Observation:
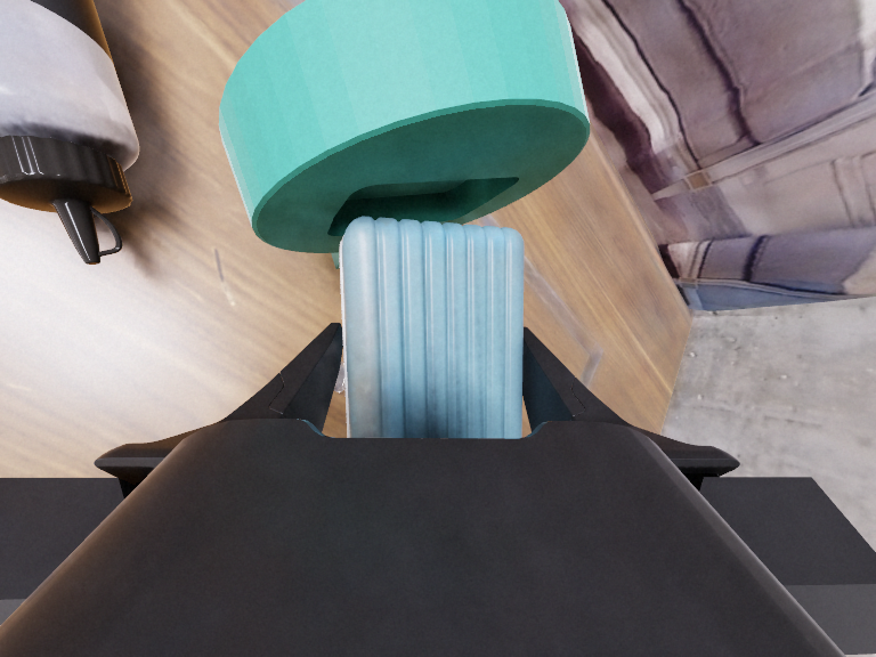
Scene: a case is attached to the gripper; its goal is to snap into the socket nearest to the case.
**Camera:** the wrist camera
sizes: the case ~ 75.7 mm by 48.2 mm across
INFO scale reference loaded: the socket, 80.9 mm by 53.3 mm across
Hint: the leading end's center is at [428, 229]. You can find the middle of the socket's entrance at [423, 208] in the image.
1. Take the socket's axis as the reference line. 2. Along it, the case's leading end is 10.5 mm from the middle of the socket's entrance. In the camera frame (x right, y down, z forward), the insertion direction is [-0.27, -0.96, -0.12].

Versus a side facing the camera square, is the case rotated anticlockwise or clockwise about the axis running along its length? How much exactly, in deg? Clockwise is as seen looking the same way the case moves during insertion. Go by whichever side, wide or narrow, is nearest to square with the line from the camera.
Clockwise, 18°
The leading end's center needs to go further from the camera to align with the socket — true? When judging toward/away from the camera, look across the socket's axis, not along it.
Yes
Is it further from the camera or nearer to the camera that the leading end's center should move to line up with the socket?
Further
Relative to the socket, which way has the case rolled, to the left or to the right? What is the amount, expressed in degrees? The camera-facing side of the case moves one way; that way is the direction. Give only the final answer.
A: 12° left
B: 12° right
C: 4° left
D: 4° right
A
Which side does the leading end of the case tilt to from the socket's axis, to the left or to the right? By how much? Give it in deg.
Right, 15°
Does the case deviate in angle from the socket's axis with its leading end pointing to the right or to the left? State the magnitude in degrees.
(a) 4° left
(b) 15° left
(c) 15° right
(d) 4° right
c
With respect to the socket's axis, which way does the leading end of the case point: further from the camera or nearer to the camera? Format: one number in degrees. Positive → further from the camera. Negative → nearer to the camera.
2
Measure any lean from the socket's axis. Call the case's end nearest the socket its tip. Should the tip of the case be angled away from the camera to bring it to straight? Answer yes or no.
no
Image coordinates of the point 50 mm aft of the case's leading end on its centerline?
[430, 341]
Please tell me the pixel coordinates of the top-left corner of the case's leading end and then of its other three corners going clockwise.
[356, 211], [514, 224], [474, 242], [351, 234]
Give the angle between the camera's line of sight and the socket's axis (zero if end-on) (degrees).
75°
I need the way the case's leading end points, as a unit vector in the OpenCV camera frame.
[-0.01, -1.00, -0.09]
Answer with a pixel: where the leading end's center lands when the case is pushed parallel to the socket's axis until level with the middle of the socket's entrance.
[421, 206]
